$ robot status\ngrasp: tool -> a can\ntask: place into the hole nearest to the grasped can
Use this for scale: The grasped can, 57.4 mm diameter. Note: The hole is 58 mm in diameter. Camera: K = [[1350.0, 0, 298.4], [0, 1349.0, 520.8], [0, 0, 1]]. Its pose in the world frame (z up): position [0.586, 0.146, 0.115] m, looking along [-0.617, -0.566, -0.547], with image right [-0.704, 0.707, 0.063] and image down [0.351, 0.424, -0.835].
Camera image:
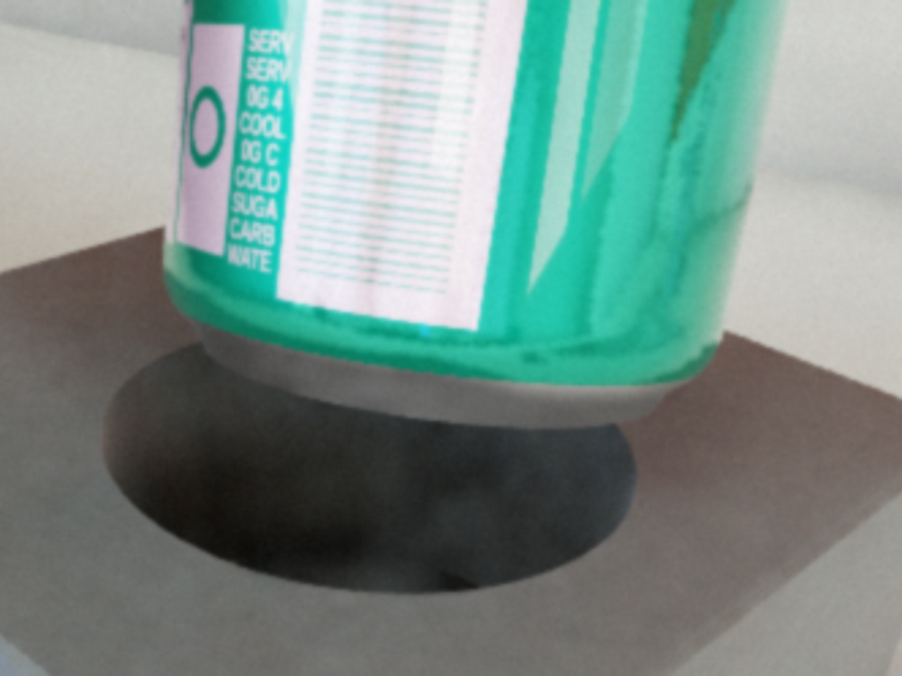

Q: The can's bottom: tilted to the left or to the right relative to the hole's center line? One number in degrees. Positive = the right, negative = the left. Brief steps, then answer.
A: Bottom at (427, 373)
30 mm back along its center line: (469, 76)
If it were straight, that would be at (464, 86)
The difference has a component of 5.6 px to the right
At about 10.41 px/mm, that's 5.6 / 10.41 = 0.5 mm
Its rear end leans asin(0.5 / 30) = 1° that way, so its bottom points to the left
Final answer: -1

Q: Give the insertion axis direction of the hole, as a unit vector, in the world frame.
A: [0.00, 0.00, -1.00]

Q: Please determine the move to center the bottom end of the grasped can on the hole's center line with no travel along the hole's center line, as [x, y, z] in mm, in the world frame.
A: [3.6, -4.2, 0.0]

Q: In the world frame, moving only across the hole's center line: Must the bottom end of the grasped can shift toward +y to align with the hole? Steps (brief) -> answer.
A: Move to the right ≈ -5.5 mm, along [-0.62, 0.79, 0.00]
Move away from the viewer ≈ -0.3 mm, along [-0.79, -0.62, 0.00]
y: -5.5 × 0.79 + -0.3 × -0.62 = -4.2 mm
Final answer: no

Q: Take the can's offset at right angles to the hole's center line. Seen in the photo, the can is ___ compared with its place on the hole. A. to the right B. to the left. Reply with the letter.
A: A

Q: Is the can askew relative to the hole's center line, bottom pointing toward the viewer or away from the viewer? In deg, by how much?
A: toward, 16°

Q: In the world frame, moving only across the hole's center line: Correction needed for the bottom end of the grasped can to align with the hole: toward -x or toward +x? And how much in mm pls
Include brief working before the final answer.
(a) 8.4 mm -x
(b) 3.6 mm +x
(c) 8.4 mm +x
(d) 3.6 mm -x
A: Move to the right ≈ -5.5 mm, along [-0.62, 0.79, 0.00]
Move away from the viewer ≈ -0.3 mm, along [-0.79, -0.62, 0.00]
x: -5.5 × -0.62 + -0.3 × -0.79 = 3.6 mm
Final answer: b

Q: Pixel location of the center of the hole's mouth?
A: (368, 436)

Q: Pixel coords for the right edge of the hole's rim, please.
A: (636, 465)

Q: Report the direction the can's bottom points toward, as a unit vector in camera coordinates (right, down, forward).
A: [-0.11, 0.95, 0.30]

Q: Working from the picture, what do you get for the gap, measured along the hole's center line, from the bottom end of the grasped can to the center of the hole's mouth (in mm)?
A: 8.2 mm

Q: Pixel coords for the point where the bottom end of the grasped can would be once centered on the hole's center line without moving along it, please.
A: (375, 368)

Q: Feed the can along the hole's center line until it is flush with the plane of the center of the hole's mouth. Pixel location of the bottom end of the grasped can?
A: (419, 440)

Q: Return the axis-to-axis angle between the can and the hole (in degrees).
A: 16°
